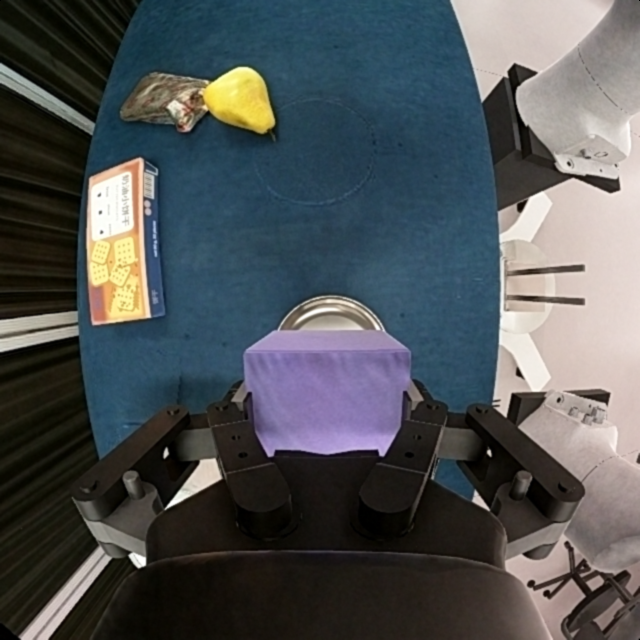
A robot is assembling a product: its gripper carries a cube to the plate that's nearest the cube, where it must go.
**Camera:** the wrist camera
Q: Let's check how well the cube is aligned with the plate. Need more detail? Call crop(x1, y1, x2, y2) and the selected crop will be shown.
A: crop(230, 240, 450, 460)
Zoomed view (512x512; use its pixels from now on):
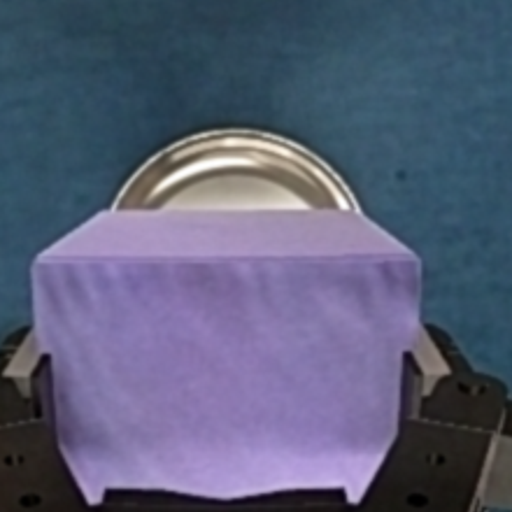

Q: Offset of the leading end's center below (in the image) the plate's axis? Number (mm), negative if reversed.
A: -14.3

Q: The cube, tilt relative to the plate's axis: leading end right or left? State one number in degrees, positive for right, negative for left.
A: 0

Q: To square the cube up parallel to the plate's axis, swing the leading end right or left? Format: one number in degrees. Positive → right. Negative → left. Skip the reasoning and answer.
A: 0

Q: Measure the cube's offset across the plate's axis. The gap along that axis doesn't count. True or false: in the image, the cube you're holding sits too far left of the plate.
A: True
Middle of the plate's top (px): (235, 273)
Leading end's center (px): (229, 339)
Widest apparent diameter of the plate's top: 222 px
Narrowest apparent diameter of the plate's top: 214 px
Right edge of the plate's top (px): (346, 272)
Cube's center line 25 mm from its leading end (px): (229, 369)
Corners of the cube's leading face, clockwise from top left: (99, 210), (357, 208), (348, 453), (110, 454)
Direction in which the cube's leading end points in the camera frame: [0.02, -0.09, 1.00]

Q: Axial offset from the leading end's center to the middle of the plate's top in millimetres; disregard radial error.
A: Hard to tell when looking along the axis: about 140 to 177 mm. A look from the side would settle it.
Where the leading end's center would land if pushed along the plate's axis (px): (231, 244)
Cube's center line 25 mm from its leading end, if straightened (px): (228, 369)
